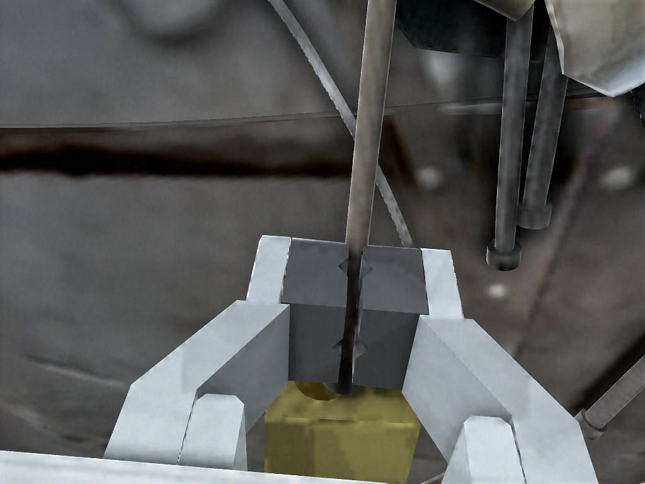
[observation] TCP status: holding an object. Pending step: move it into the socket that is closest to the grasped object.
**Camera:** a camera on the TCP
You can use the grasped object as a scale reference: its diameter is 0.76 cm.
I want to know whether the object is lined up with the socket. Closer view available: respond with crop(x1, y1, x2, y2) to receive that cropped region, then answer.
crop(250, 200, 520, 470)
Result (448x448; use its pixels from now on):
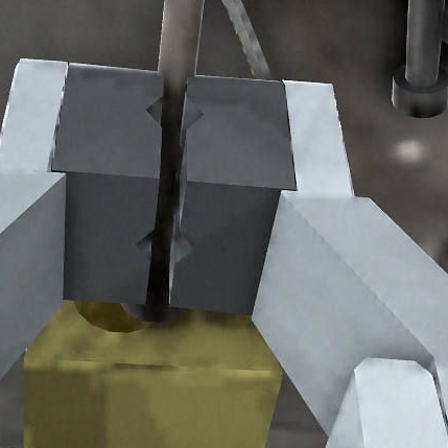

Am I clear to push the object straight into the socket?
Not yet. Tilt the object's rear end 8 deg nearer to the camera, pivoting on its leading end. Move the object 3.8 mm to the left and 3.3 mm further from the camera. Then guide it straight in.

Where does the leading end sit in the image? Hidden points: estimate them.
[152, 298]

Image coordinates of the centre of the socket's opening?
[120, 293]

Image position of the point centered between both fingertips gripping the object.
[168, 110]

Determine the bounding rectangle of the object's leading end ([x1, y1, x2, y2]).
[119, 276, 186, 322]

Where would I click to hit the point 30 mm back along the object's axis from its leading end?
[178, 64]

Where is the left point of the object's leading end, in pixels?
[118, 295]

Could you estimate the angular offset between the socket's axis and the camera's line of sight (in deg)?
41 deg

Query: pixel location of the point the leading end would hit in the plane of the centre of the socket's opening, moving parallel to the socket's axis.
[150, 319]

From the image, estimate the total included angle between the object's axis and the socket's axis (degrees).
8 deg
